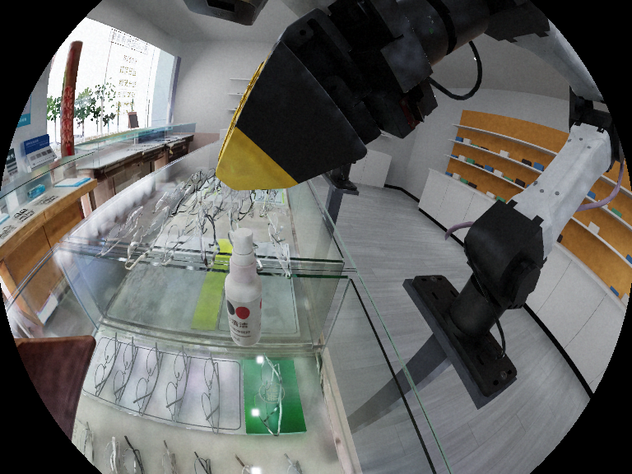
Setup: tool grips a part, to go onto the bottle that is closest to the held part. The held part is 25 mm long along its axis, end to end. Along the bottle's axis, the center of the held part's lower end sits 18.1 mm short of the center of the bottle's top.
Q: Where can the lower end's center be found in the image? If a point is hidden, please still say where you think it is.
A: x=236, y=205
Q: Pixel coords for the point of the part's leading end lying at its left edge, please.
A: x=223, y=206
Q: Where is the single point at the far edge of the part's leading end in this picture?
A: x=236, y=198
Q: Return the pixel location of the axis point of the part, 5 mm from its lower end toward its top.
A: x=236, y=197
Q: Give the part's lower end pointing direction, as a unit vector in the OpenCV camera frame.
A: [-0.13, 0.79, 0.60]
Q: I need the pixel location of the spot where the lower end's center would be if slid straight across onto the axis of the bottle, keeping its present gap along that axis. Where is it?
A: x=244, y=205
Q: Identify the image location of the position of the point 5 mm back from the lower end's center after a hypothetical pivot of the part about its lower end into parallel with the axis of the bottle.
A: x=236, y=197
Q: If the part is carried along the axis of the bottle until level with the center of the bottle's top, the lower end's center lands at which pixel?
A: x=236, y=231
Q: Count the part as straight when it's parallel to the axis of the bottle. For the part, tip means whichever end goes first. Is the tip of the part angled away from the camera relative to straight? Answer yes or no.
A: yes
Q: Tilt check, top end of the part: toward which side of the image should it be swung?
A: Right
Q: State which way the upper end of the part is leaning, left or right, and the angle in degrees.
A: Left, 5 degrees
